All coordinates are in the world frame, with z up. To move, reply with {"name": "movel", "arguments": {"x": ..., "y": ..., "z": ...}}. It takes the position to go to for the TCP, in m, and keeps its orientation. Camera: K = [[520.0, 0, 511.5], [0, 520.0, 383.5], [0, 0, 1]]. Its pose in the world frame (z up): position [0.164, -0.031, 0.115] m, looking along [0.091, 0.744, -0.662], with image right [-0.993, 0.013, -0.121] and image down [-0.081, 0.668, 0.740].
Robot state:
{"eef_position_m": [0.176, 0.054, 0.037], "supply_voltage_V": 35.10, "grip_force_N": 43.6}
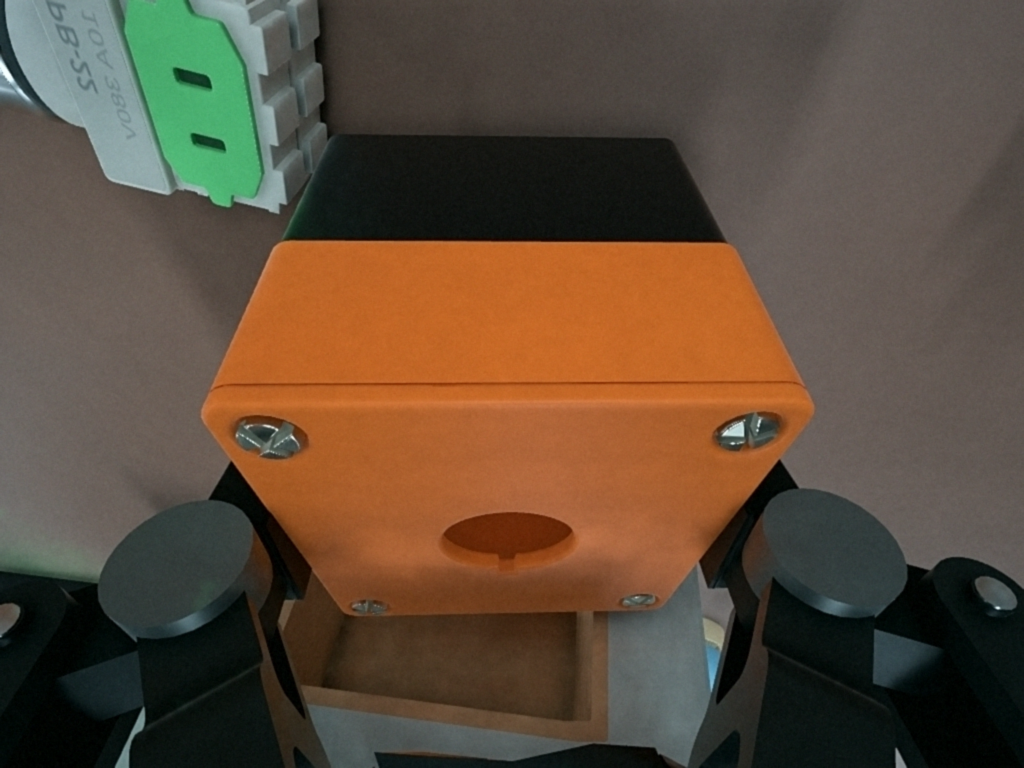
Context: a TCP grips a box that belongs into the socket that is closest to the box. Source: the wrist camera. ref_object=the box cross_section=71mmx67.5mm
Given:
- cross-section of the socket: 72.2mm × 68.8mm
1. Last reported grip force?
43.6 N
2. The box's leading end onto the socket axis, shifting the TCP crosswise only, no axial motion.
{"name": "movel", "arguments": {"x": 0.186, "y": 0.054, "z": 0.053}}
